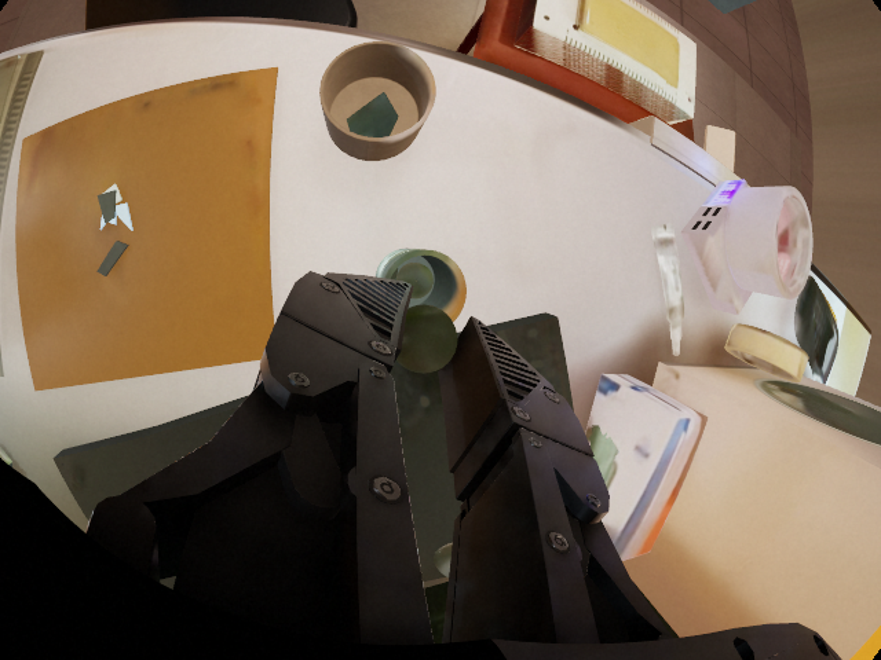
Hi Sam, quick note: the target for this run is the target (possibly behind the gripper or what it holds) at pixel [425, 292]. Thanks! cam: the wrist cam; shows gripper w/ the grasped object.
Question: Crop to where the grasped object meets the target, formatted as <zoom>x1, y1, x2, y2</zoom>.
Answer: <zoom>320, 230, 540, 450</zoom>
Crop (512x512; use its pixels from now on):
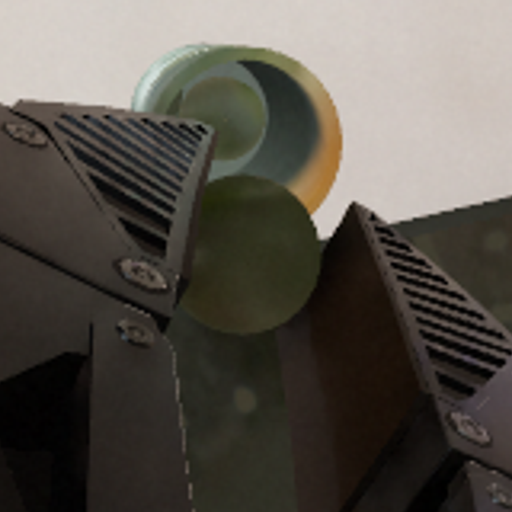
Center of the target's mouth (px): x=246, y=146
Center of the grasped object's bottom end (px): x=242, y=250
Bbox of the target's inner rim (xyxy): [159, 60, 329, 232]
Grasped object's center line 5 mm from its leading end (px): x=241, y=255
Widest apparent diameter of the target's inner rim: 175 px
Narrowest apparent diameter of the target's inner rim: 169 px
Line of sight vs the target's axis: 12 degrees
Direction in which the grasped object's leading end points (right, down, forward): [-0.01, -0.12, 0.99]
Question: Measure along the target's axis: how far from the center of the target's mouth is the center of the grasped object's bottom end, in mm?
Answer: Hard to tell when looking along the axis: about 14 to 32 mm. A look from the side would settle it.
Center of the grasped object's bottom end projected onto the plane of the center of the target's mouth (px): x=224, y=226
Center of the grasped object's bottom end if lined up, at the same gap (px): x=266, y=161
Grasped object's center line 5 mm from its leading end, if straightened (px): x=247, y=258
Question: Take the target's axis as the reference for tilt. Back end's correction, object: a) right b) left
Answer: a
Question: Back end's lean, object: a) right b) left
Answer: b
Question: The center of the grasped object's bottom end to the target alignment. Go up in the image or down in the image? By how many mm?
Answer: Up, 15.0 mm
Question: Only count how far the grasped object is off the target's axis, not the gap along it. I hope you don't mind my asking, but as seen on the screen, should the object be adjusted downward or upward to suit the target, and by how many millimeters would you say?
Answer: Upward, 15.0 mm
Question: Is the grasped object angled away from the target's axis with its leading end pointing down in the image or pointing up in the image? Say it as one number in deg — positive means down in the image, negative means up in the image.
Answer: 6
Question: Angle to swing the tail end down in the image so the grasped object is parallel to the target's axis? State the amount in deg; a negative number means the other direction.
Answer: 6
